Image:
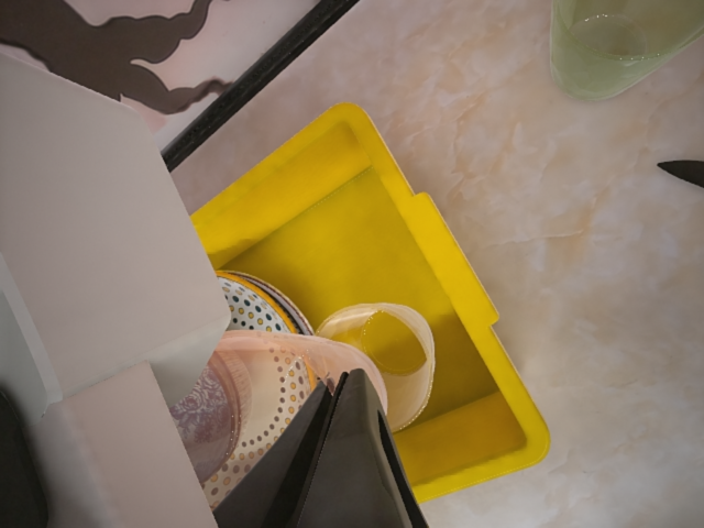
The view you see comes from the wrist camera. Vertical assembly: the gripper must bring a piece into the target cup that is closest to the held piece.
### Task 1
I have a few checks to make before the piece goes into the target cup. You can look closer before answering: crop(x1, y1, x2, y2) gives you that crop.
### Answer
crop(160, 148, 540, 528)
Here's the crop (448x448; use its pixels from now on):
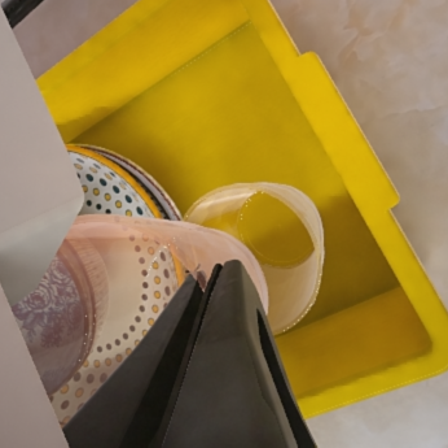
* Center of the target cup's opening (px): (243, 261)
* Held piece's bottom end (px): (204, 294)
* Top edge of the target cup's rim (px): (243, 188)
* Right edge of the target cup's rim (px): (317, 269)
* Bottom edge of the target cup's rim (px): (243, 334)
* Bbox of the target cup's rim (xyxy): [177, 188, 317, 334]
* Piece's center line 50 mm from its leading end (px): (156, 324)
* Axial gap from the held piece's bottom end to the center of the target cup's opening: 38.9 mm
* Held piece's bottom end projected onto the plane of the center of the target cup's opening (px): (230, 269)
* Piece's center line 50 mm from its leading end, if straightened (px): (153, 343)
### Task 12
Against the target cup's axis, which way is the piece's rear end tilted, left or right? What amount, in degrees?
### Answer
Right, 1°
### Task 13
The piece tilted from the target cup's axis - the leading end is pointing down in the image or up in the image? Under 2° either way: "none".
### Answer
Down
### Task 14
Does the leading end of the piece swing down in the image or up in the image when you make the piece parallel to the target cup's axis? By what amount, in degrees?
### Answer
Up, 8°
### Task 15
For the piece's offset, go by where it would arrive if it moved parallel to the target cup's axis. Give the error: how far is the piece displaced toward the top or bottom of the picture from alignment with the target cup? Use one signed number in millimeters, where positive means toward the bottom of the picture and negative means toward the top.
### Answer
+5.2 mm
